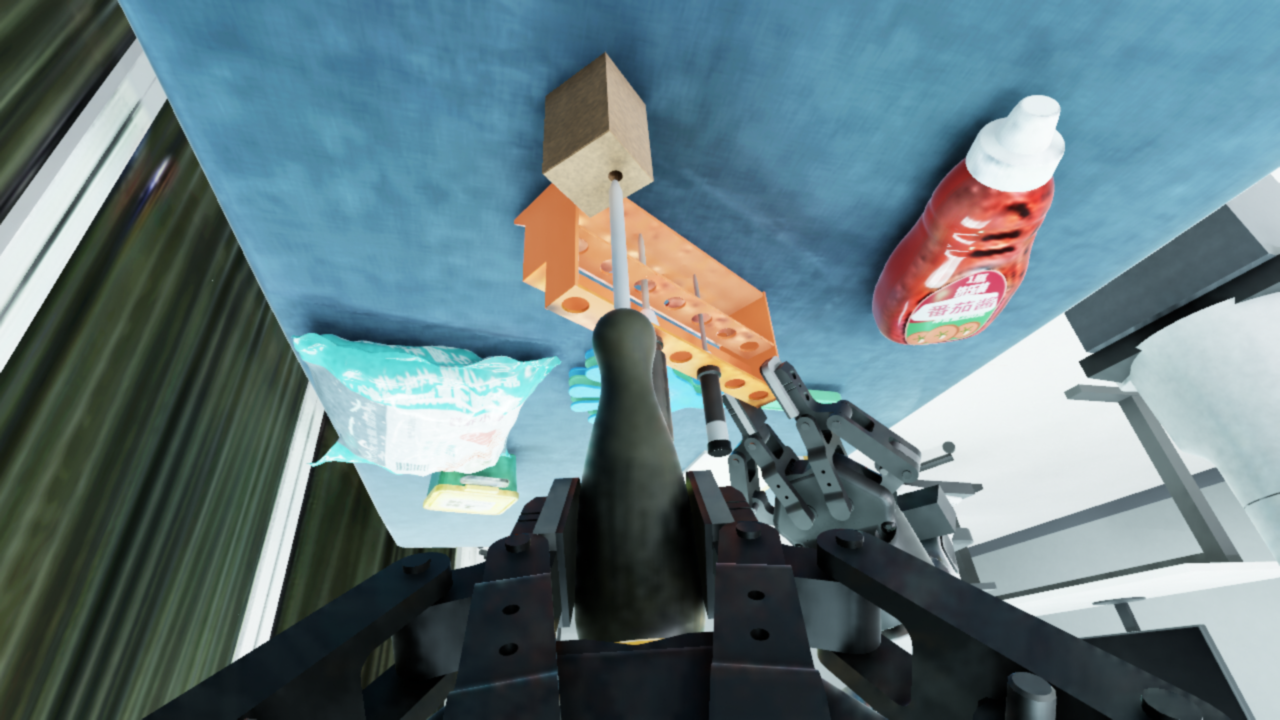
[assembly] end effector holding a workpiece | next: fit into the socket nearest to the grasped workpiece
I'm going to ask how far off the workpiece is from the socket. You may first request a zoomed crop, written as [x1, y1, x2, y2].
[560, 150, 660, 250]
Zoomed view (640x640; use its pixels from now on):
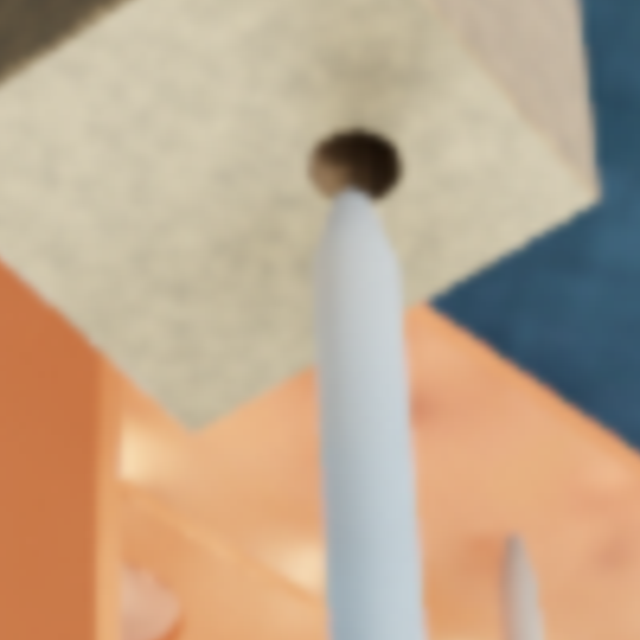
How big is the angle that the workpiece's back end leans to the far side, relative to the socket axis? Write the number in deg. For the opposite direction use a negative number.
-6
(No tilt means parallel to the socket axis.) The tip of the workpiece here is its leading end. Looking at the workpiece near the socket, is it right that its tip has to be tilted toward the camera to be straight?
Yes
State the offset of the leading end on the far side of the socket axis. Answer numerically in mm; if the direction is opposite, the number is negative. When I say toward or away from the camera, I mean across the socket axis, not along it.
-0.3
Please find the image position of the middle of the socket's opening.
(354, 167)
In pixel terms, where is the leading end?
(351, 206)
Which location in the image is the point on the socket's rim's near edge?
(352, 129)
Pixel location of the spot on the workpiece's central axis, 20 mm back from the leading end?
(362, 396)
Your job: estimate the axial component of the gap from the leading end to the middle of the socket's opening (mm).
4.0
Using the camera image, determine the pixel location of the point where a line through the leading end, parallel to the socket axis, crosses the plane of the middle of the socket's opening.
(349, 165)
